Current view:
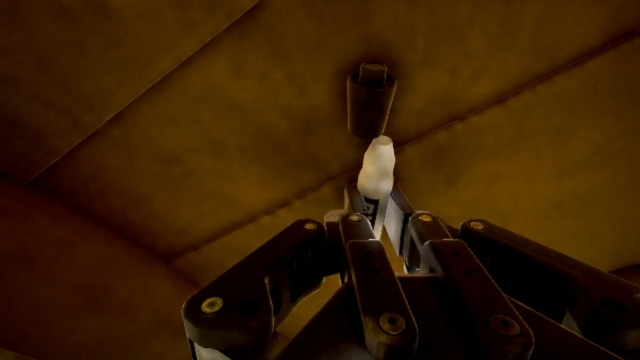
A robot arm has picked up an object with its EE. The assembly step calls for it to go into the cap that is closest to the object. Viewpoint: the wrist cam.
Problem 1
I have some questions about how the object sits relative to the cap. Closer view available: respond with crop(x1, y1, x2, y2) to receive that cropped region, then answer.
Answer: crop(310, 80, 430, 200)
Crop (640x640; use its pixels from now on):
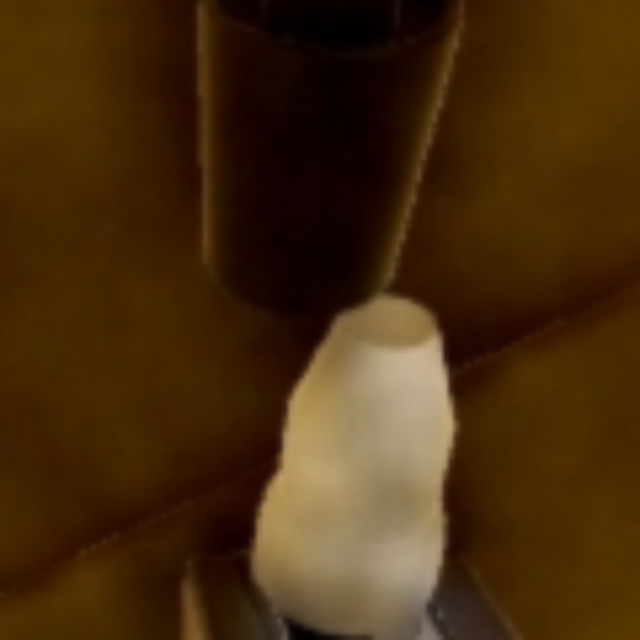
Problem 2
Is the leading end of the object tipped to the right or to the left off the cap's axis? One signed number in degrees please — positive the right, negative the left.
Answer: 0
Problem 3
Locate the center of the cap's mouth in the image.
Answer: (297, 263)
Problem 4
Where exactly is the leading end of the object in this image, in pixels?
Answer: (388, 321)
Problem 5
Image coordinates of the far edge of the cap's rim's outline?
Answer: (306, 218)
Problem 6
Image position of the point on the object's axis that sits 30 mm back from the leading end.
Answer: (340, 584)
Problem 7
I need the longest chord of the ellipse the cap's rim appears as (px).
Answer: 182 px
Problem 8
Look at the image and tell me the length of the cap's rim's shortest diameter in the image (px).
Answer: 94 px
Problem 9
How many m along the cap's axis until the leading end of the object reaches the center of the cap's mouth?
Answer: 0.0053 m
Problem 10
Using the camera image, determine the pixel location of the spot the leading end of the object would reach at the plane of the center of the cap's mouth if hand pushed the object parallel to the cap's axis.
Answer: (397, 267)
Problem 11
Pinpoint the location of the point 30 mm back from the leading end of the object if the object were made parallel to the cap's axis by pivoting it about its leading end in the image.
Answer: (342, 586)
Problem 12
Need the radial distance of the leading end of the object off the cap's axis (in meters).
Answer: 0.0081 m
